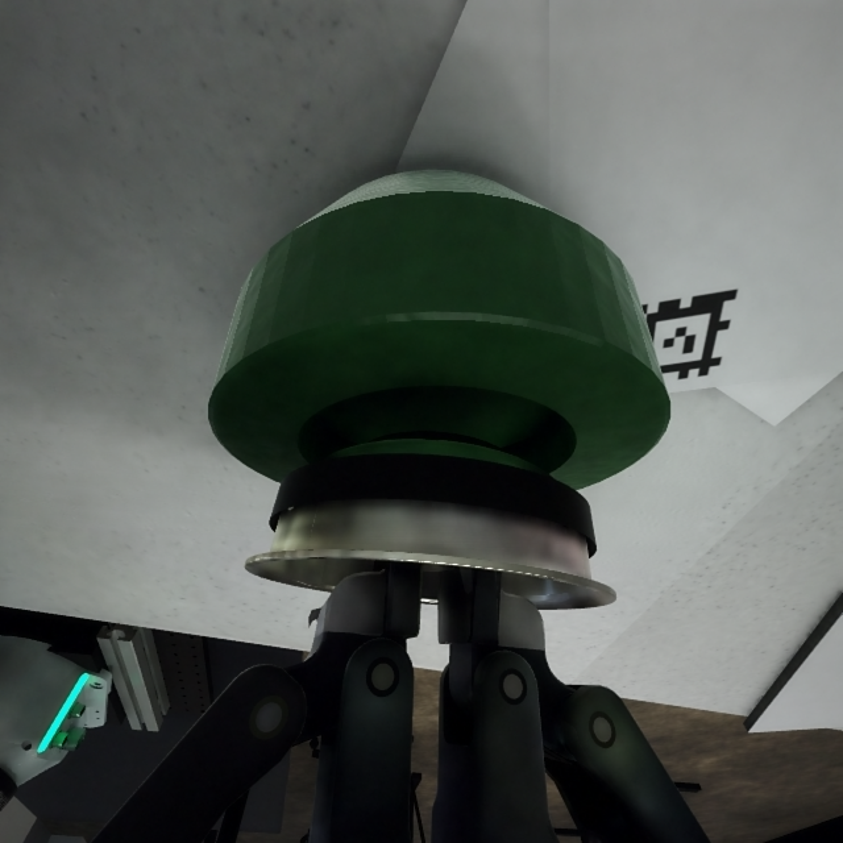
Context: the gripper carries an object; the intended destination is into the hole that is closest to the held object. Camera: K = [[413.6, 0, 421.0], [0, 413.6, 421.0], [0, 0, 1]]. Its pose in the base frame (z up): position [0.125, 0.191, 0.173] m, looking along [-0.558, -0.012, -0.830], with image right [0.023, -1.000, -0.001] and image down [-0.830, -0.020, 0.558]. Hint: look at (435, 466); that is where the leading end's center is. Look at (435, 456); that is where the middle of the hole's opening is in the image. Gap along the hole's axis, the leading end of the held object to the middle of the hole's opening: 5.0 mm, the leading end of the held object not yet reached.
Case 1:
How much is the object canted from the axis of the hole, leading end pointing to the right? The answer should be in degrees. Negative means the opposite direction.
+4
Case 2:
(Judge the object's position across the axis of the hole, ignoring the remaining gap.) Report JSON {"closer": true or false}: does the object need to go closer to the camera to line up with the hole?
{"closer": false}
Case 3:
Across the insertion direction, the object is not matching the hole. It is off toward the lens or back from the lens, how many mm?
Toward the lens, 5.7 mm.
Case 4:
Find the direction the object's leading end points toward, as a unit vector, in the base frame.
[0.47, -0.07, -0.88]
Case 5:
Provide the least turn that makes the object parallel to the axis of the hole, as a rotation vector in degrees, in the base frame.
[3, -1, 2]
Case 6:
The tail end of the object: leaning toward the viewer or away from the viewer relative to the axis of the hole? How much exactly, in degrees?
1 degree toward
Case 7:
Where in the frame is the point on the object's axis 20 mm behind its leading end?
(429, 541)
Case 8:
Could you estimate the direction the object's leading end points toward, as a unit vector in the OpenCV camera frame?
[0.08, -0.88, 0.46]
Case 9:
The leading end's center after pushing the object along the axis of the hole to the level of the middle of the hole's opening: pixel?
(435, 448)
